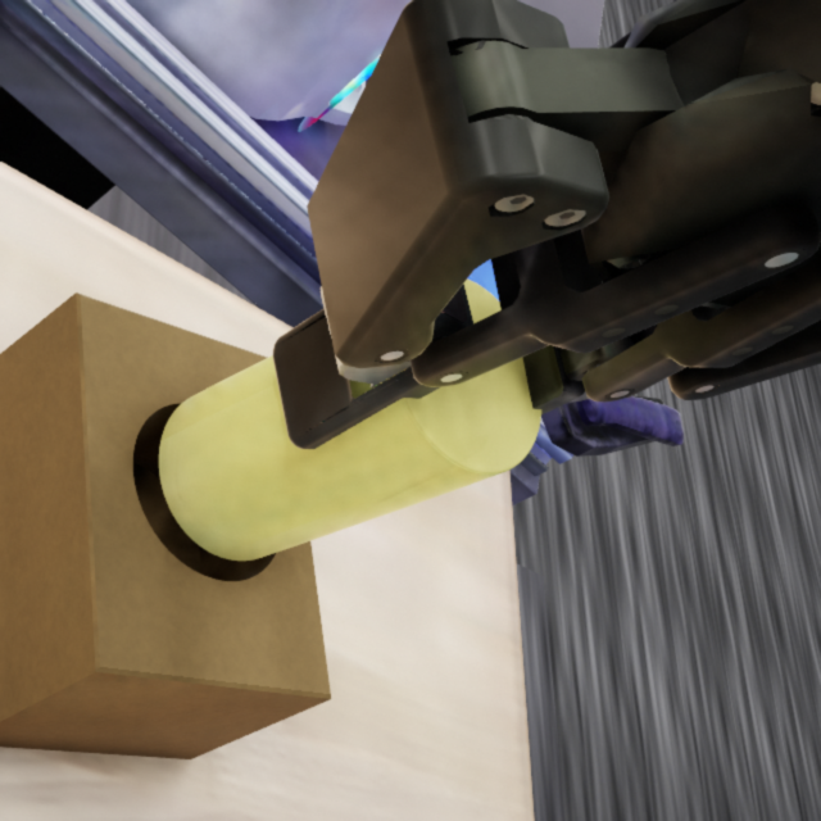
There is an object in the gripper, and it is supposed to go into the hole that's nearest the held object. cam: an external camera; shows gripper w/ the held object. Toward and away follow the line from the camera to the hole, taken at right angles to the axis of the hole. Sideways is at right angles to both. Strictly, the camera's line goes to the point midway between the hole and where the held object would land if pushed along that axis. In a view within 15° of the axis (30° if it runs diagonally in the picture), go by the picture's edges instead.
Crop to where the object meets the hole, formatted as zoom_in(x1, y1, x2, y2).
zoom_in(90, 330, 400, 640)
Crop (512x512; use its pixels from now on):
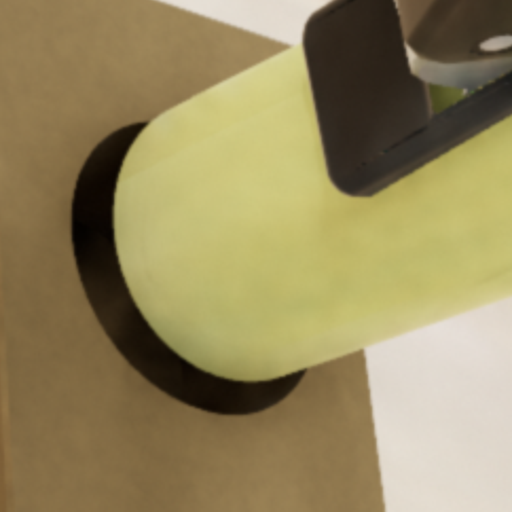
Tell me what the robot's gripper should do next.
Tilt the object's rear end 4 degrees up in the image and 9 degrees away from the camera, pivoting on its leading end. Move the object 3.6 mm toward the camera. Then slide it straight in.
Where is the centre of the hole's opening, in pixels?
[199, 265]
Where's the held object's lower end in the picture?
[233, 239]
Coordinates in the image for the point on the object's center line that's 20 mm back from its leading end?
[323, 198]
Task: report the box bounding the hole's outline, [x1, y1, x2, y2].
[71, 122, 318, 415]
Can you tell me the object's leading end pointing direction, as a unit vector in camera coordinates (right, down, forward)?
[-0.66, 0.29, 0.69]
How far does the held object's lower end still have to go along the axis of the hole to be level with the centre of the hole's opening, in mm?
4.3 mm
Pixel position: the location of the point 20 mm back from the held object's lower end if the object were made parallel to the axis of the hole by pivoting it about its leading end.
[332, 179]
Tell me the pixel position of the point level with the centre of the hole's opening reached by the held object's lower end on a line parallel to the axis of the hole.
[213, 251]
